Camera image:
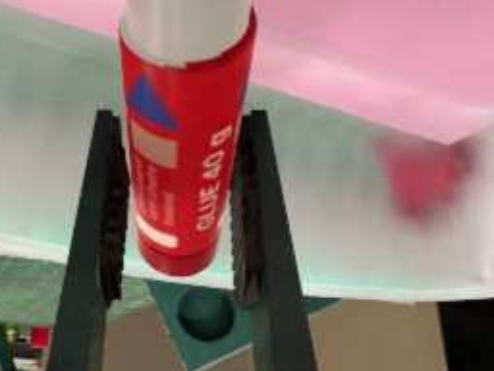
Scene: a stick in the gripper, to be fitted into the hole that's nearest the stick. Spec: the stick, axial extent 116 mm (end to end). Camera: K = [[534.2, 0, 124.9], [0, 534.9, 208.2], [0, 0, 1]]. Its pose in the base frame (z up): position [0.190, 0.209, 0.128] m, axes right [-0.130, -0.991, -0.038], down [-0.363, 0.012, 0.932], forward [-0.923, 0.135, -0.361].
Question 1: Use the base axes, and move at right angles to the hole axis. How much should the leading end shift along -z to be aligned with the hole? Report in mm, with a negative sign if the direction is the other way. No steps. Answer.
-5
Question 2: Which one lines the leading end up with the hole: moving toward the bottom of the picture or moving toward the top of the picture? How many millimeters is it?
down, 5 mm
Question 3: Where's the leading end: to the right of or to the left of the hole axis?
left
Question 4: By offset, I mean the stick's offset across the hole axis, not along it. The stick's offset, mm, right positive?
-10 mm
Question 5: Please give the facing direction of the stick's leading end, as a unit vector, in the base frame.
[-0.98, 0.01, 0.21]
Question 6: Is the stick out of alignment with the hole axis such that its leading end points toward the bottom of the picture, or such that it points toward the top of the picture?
down
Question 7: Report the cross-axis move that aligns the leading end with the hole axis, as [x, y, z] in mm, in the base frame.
[0.0, -10.2, 4.6]
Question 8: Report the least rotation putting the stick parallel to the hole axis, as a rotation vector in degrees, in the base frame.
[0, -12, 1]
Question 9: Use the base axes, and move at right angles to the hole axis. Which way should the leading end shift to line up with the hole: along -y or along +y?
-y
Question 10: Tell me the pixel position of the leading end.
(177, 240)
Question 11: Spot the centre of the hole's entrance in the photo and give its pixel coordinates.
(205, 311)
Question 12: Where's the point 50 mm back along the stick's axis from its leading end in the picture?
(171, 144)
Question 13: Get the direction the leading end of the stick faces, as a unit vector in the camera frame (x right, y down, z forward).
[0.11, 0.55, 0.83]
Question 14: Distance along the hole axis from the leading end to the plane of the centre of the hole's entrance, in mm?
Hard to tell from nearly end-on: probably 93 to 122 mm. A look from the side would settle it.
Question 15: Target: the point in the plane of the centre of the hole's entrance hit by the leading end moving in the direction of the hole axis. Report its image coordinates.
(185, 301)
